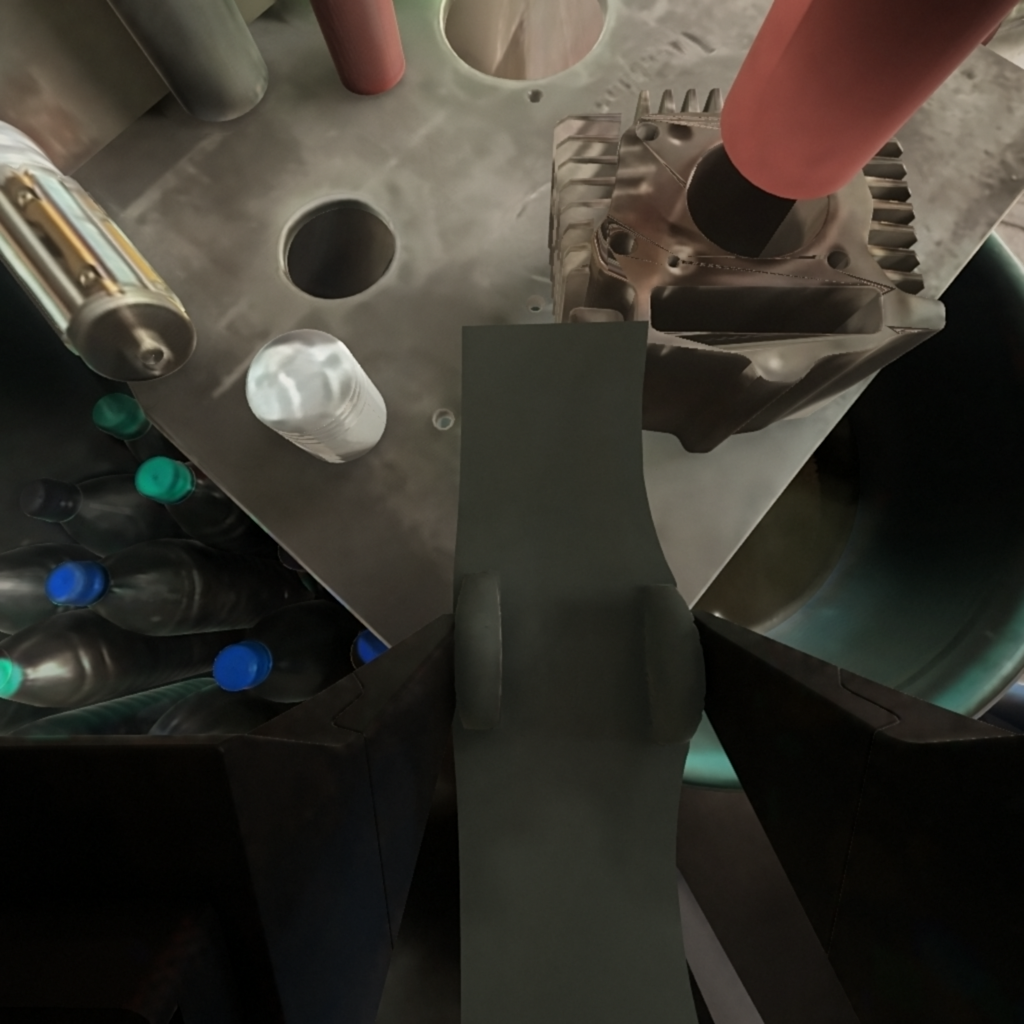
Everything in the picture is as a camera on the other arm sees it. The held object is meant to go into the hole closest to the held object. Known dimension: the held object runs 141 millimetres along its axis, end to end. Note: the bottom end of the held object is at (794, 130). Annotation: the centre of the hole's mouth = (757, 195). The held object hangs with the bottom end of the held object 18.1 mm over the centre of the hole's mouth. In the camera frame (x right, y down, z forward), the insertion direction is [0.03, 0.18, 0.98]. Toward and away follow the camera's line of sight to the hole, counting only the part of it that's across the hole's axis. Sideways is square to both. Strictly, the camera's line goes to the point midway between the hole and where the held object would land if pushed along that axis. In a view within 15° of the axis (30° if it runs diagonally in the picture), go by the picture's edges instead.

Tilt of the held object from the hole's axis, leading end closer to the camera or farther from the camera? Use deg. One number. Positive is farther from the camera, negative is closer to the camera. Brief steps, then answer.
If it were straight, the held object would be seen about 54° from end-on
It's seen about 53° from end-on
Its upper end leans 54 - 53 = 1° closer to the camera, so its leading end points farther from the camera
Answer: 1
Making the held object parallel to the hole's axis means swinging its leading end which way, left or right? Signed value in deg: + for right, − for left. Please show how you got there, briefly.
Leading end at (794, 130)
20 mm back along its center line: (844, 58)
If it were straight, that would be at (837, 54)
The difference has a component of 8.0 px right
At about 3.88 px/mm, that's 8.0 / 3.88 = 2.1 mm
Its upper end leans asin(2.1 / 20) = 6° that way, so its leading end points left
Answer: 6
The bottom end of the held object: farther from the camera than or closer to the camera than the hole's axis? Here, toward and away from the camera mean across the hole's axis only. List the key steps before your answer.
Leading end at (794, 130), hole at (757, 195)
Gap along the axis ≈ 18.1 mm
Pushed straight in, it lands at (764, 183)
Its miss has a component of 14.4 px farther from the camera
Scale that way ≈ 2.52 px/mm
Offset = 14.4 / 2.52 = 5.7 mm
Answer: Farther
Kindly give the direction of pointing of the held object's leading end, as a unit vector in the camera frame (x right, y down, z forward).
[-0.05, 0.12, 0.99]
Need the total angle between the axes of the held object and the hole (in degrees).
6°
